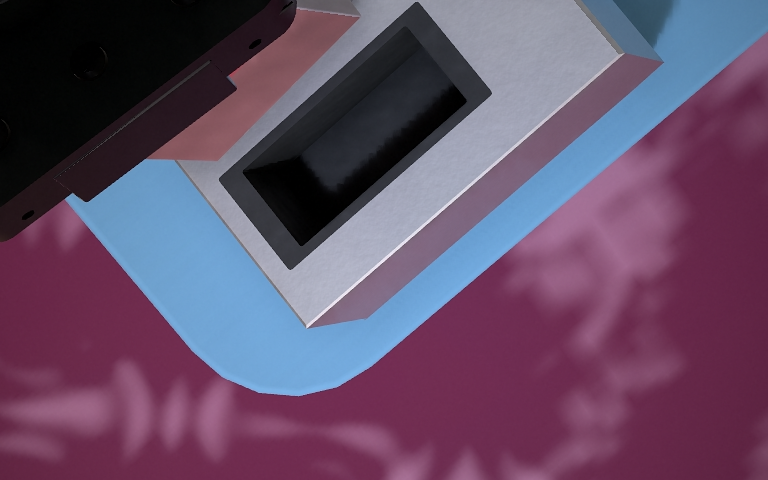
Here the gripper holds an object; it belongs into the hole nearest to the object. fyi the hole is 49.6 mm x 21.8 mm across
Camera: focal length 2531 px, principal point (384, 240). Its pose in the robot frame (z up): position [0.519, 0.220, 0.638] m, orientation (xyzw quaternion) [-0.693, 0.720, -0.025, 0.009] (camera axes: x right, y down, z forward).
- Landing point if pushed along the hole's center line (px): (294, 60)

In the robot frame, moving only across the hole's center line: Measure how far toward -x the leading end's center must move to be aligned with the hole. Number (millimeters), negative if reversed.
18
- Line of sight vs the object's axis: 32°

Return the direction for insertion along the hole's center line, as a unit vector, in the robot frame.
[0.06, -0.31, -0.95]

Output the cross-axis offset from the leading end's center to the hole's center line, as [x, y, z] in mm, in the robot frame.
[-17.5, -12.1, 3.0]
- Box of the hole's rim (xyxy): [241, 25, 467, 247]

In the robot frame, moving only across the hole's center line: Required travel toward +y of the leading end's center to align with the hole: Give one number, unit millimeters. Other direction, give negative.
-12
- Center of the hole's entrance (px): (353, 137)

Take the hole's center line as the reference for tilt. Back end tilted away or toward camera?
away
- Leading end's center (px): (264, 56)
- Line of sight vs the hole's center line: 18°

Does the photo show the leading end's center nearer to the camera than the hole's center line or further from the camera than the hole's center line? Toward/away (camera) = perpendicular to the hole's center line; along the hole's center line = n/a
Further

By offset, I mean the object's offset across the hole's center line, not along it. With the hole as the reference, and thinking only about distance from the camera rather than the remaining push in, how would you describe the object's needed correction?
Closer to the camera
